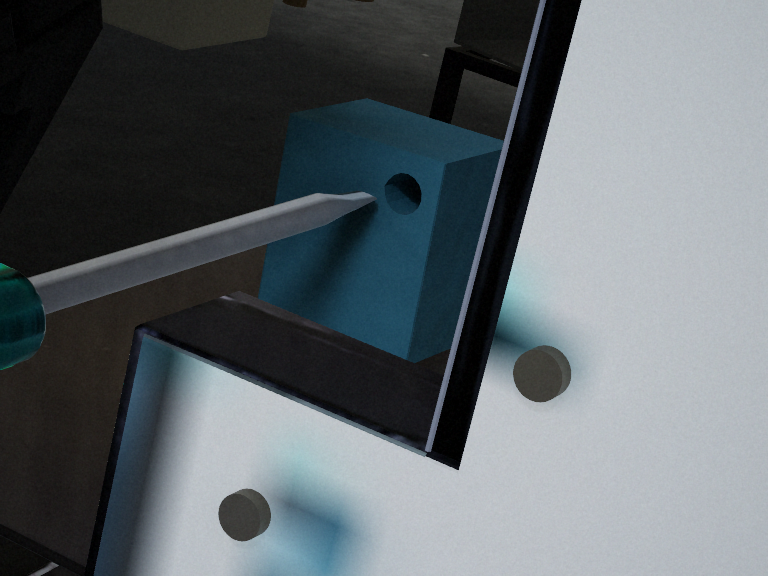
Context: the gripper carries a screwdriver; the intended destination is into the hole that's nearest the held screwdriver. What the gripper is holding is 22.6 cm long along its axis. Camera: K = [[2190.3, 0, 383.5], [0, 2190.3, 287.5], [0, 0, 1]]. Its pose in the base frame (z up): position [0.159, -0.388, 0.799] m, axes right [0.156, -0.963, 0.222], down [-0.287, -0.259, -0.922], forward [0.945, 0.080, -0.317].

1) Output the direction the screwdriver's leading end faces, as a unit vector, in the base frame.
[0.93, -0.37, 0.01]

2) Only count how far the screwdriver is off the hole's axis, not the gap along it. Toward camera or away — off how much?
7.7 mm away from the camera.

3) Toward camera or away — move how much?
7.7 mm toward the camera.

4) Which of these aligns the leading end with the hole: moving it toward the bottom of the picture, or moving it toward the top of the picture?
Down

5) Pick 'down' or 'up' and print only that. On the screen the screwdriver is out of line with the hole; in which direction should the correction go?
down

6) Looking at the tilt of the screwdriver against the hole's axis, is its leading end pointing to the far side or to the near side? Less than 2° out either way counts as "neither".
neither

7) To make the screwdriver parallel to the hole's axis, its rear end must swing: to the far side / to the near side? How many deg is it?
1° to the near side

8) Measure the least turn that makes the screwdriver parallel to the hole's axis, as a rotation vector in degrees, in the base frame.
[0, 0, 0]

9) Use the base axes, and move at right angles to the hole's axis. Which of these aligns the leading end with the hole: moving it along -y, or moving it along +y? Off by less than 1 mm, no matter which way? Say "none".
-y

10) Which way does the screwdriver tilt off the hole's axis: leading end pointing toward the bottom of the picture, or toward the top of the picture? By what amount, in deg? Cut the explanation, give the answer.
0°

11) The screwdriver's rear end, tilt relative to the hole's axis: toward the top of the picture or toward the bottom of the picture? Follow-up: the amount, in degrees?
0°

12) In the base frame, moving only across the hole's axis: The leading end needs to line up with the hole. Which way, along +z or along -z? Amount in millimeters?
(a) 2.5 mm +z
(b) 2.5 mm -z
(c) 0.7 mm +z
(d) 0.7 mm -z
a

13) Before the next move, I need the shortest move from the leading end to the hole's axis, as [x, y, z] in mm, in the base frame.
[-2.8, -7.0, 2.5]
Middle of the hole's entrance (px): (402, 193)
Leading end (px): (367, 195)
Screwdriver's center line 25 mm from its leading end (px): (310, 210)
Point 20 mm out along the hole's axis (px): (359, 205)
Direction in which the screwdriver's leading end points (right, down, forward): [0.51, -0.18, 0.84]
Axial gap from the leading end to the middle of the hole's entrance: 3.1 mm
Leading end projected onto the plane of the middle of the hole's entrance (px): (373, 193)
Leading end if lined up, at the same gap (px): (396, 195)
